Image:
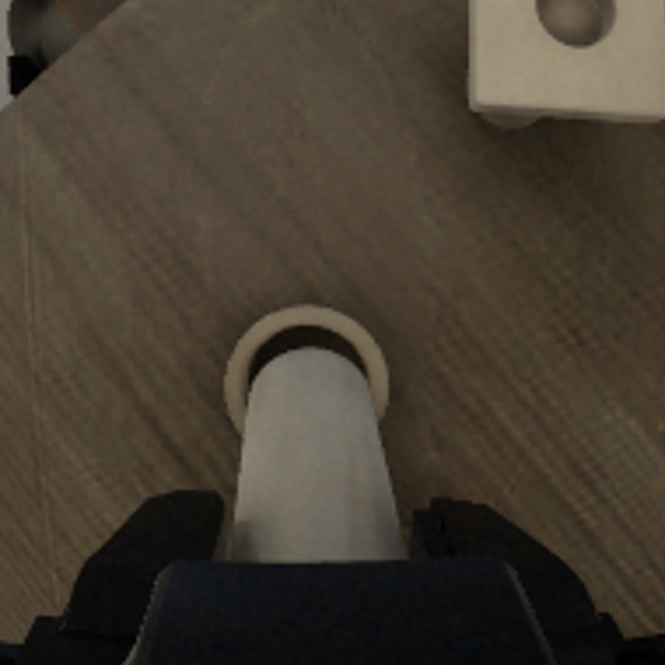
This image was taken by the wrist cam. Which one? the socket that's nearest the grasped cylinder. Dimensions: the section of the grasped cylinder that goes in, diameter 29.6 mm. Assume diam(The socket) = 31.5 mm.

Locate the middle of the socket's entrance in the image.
(306, 387)
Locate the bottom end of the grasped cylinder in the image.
(309, 404)
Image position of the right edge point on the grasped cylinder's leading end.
(370, 403)
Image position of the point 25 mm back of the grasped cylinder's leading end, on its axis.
(314, 451)
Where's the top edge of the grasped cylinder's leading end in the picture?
(310, 347)
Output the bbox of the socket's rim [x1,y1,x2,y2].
[241, 323, 371, 451]
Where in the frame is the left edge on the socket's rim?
(241, 387)
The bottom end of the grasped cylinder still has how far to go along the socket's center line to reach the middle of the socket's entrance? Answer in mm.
Hard to tell when looking along the axis: about 4 to 26 mm. A look from the side would help.
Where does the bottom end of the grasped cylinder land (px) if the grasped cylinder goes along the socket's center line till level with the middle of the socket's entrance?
(309, 401)
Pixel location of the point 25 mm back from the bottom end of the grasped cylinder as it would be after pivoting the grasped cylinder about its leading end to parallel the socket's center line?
(309, 416)
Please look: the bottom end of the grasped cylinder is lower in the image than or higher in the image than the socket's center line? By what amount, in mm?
3.4 mm lower
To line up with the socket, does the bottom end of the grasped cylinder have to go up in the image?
yes
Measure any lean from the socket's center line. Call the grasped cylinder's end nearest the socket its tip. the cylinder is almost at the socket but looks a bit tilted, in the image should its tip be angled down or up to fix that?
its tip should be angled down.
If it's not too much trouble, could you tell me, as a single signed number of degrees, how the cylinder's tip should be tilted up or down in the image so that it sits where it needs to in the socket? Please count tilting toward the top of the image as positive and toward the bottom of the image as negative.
-18°
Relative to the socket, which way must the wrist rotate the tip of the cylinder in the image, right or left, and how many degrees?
Right, 2 degrees
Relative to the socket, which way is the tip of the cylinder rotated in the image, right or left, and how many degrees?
Left, 2 degrees
